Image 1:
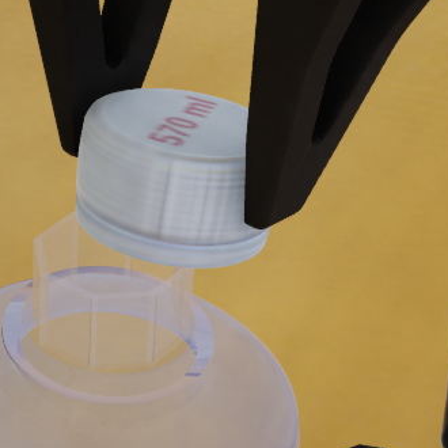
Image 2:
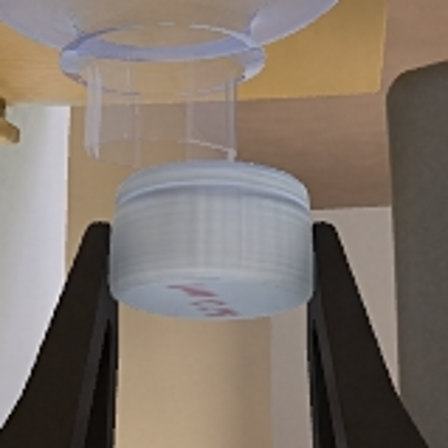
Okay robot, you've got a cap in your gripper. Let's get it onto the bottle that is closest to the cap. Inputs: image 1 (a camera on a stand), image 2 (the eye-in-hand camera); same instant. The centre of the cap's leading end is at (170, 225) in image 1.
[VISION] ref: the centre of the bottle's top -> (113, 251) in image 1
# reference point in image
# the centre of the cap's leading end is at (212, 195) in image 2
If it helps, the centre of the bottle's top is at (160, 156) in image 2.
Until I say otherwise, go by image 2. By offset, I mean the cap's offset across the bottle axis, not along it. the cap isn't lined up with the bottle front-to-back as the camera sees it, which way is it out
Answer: forward, toward the camera

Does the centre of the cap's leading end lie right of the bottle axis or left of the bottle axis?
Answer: right

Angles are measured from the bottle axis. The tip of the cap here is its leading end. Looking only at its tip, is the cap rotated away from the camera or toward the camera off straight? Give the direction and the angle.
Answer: Away from the camera, 11°

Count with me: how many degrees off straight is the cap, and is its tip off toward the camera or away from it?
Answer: 11 degrees, away from the camera.

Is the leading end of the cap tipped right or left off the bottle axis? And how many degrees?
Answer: 1° right
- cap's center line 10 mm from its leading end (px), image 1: (180, 170)
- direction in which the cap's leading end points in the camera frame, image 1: [-0.17, 0.89, 0.42]
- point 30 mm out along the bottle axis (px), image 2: (158, 327)
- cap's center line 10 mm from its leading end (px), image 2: (211, 251)
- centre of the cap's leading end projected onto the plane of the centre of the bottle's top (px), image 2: (212, 152)
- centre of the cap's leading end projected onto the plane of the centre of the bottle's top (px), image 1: (168, 261)

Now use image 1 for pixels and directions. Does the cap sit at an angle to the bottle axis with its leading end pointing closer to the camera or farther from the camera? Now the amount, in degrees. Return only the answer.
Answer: 10° closer

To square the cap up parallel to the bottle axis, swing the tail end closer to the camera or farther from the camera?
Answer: closer
